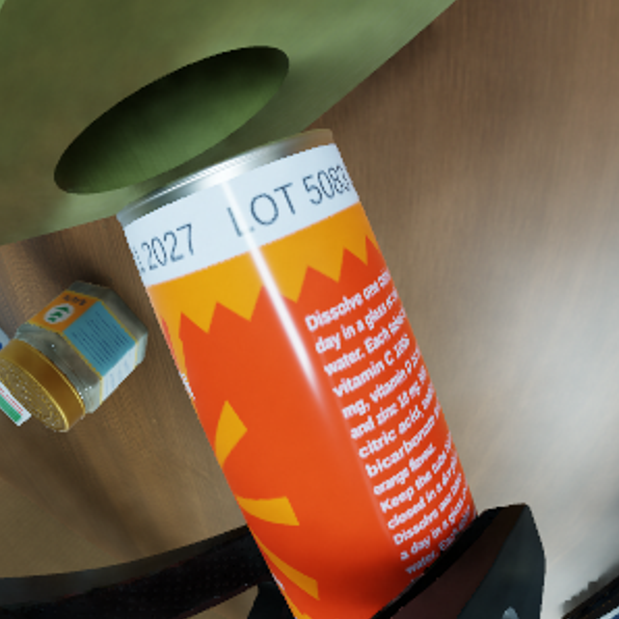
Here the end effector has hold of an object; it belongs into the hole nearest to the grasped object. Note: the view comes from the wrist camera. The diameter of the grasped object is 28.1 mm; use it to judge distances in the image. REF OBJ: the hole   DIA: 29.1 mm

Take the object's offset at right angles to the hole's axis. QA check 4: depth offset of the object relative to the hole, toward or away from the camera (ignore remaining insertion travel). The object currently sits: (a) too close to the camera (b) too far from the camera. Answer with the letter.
b
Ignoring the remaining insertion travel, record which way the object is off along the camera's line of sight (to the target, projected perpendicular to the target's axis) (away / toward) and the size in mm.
Away, 8.1 mm
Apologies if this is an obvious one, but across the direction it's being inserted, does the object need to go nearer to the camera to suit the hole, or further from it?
nearer
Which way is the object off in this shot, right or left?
It's off to the right.
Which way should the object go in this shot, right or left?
It should go left.
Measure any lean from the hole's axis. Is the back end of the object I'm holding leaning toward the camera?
No.
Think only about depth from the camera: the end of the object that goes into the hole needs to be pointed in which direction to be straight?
Away from the camera
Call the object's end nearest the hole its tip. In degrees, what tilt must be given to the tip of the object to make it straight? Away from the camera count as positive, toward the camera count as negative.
+5°
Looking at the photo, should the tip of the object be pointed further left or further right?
It should be pointed further left.
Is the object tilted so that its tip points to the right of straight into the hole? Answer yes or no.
yes
